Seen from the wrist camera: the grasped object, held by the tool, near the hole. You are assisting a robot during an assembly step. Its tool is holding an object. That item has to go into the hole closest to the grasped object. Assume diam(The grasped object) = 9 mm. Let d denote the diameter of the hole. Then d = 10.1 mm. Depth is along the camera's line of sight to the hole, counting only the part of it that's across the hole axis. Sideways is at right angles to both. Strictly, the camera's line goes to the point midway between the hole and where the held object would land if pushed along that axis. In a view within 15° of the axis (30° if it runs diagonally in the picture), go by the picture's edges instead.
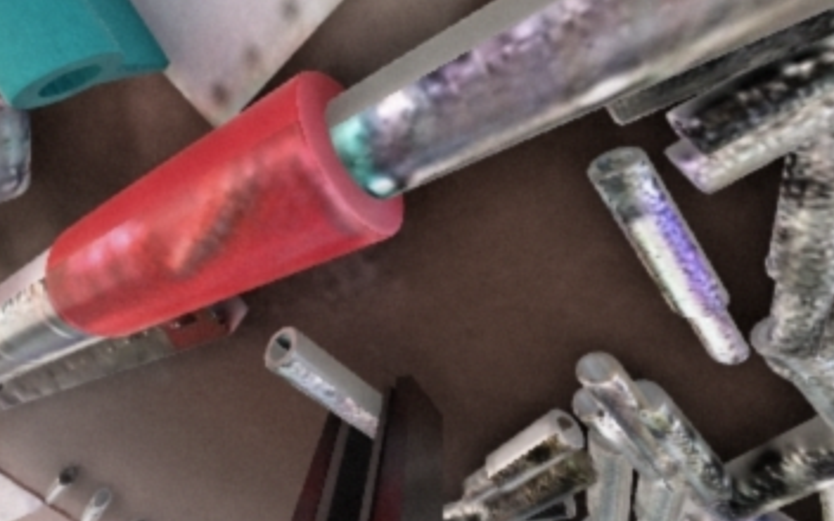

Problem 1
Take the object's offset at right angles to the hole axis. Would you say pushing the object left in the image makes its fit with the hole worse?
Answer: No

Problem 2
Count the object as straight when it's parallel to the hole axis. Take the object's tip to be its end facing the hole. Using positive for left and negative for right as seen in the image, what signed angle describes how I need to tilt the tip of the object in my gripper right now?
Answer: -14.1°

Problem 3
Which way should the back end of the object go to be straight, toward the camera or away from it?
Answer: Toward the camera, by 9.6°.
